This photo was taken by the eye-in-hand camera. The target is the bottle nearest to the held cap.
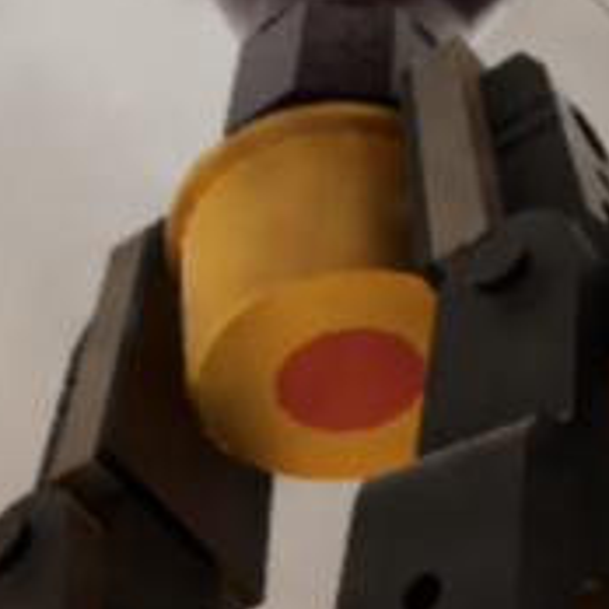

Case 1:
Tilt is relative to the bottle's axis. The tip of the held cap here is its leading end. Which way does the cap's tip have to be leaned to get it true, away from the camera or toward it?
Toward
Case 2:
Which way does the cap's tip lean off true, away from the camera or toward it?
Away
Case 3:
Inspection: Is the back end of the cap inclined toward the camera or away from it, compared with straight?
The back end is inclined 2° toward the camera.
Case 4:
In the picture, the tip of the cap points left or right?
left
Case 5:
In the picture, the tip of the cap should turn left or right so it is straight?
right
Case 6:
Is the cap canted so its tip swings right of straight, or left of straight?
Left
